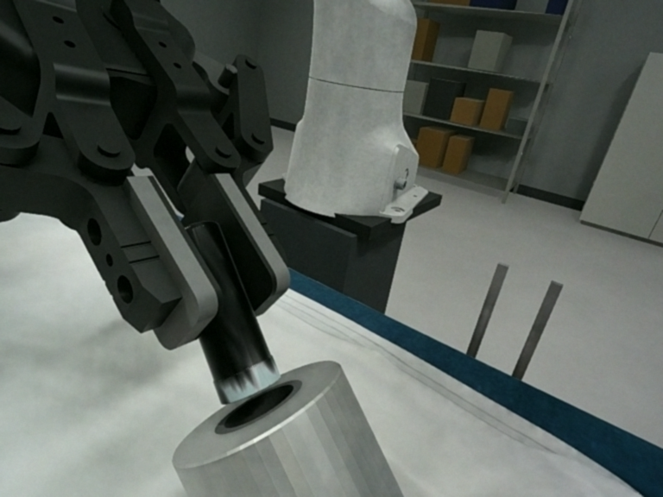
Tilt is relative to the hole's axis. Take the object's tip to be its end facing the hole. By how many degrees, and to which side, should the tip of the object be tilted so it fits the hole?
5° to the right

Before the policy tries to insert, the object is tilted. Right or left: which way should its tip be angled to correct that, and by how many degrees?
Right, 5 degrees

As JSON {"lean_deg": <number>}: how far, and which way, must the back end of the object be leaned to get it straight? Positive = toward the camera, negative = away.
{"lean_deg": 3}

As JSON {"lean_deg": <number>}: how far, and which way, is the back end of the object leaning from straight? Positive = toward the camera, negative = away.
{"lean_deg": -3}
